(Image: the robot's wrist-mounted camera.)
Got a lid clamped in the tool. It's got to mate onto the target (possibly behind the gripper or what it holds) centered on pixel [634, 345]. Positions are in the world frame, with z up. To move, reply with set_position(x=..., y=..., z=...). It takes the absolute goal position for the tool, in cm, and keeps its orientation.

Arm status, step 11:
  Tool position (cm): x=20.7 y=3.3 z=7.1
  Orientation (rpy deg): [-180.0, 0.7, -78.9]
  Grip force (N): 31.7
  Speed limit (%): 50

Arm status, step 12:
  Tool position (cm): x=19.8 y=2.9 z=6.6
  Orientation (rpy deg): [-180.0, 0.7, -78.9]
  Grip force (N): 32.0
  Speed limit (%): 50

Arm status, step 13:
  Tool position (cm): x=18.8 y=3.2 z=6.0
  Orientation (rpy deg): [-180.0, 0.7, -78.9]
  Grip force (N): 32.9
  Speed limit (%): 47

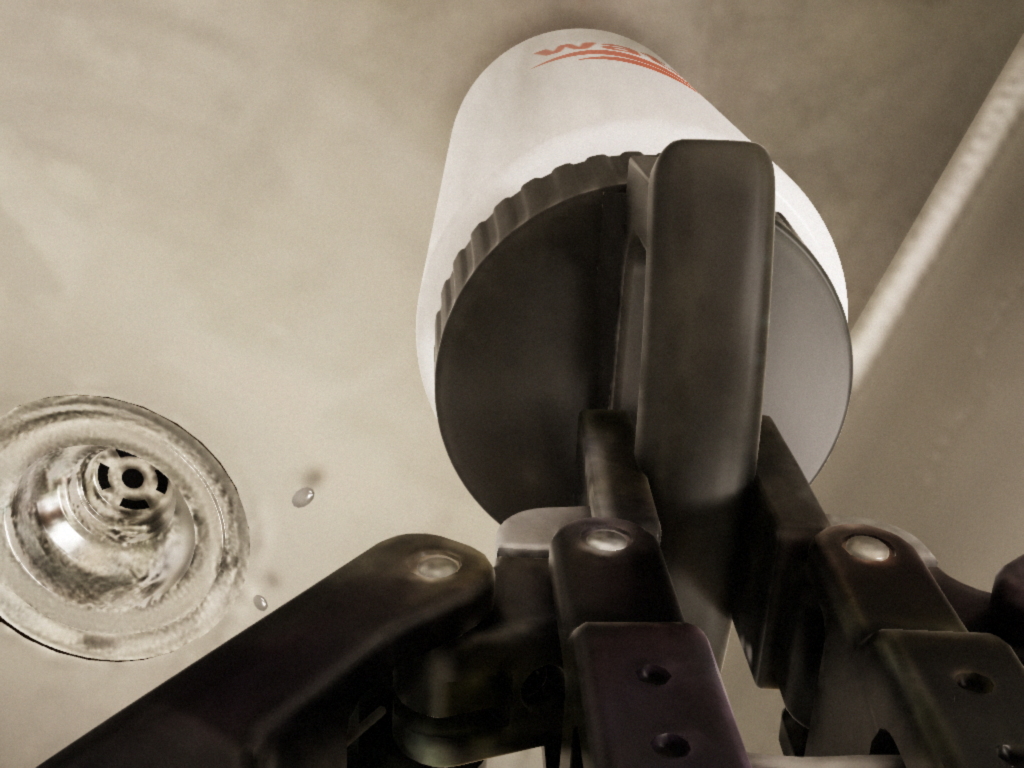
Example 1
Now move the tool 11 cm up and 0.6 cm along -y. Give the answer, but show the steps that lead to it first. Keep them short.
Now at x=18.8 y=3.2 z=6.0
Move by x=0.0 y=-0.6 z=11.0
x: 18.8 + 0.0 = 18.8
y: 3.2 - 0.6 = 2.6
z: 6.0 + 11.0 = 17.0
Answer: set_position(x=18.8, y=2.6, z=17.0)

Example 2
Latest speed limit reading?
47%
